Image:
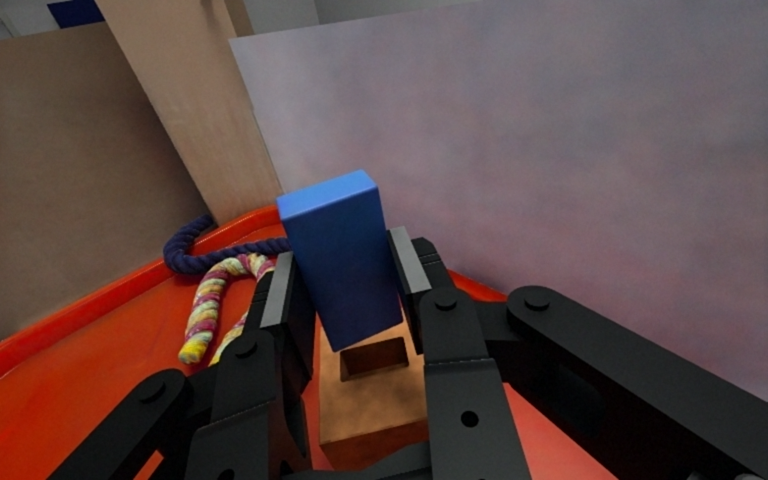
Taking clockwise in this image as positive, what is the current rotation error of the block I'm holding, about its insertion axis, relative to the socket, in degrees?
-14°
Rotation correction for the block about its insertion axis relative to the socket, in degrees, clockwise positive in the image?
+14
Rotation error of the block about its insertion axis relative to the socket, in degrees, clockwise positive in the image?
-14
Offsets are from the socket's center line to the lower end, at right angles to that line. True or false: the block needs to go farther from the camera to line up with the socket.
True
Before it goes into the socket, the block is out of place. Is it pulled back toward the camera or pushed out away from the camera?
Pulled back
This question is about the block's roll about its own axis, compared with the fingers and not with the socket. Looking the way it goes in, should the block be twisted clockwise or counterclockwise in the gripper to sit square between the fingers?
It should be twisted clockwise in the gripper.
